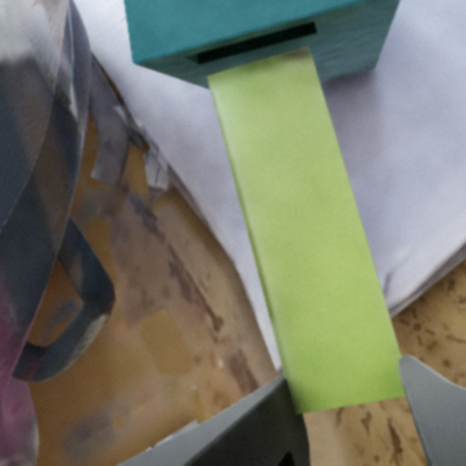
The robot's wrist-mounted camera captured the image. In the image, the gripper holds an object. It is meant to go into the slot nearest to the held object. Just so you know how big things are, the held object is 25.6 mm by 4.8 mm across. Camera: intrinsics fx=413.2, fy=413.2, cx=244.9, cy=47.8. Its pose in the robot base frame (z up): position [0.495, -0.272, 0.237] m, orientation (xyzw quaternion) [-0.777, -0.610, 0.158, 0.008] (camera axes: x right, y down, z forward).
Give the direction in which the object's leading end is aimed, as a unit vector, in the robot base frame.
[-0.99, -0.03, 0.12]

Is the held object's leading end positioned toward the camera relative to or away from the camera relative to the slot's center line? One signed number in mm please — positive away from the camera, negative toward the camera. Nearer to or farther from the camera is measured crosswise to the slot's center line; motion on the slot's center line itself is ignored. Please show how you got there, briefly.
Leading end at [258, 61], slot at [252, 44]
Gap along the axis ≈ 4.0 mm
Pushed straight in, it lands at [254, 46]
Its miss has a component of 2.1 px away from the camera
Scale that way ≈ 1.06 px/mm
Offset = 2.1 / 1.06 = 2.0 mm
Answer: 2.0

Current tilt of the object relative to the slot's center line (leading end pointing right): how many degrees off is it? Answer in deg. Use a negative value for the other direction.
-3

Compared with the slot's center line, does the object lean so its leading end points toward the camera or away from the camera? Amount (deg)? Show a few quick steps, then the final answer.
If it were straight, the object would be seen about 77° from end-on
It's seen about 84° from end-on
Its back end leans 84 - 77 = 7° away from the camera, so its leading end points toward the camera
Answer: 7° toward

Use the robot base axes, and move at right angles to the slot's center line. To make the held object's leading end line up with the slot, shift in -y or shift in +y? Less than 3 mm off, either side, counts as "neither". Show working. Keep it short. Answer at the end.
Move right ≈ -0.5 mm, along [0.00, 0.99, -0.17]
Move away from the camera ≈ -2.0 mm, along [0.00, -0.17, -0.99]
y: -0.5 × 0.99 + -2.0 × -0.17 = -0.2 mm
Answer: neither

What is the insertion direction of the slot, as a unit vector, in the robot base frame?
[-1.00, 0.00, 0.00]

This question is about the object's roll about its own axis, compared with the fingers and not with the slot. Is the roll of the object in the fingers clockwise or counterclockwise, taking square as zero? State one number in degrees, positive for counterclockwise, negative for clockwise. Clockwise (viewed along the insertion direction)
-2

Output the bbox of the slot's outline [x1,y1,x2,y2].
[183, 21, 317, 64]

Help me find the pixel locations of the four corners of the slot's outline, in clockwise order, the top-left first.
[183, 57], [314, 21], [317, 32], [199, 64]

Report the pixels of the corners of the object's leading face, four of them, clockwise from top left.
[206, 75], [308, 45], [309, 47], [211, 76]

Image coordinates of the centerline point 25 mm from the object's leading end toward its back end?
[286, 164]

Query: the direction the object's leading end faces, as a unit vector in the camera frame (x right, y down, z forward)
[-0.26, -0.95, 0.14]
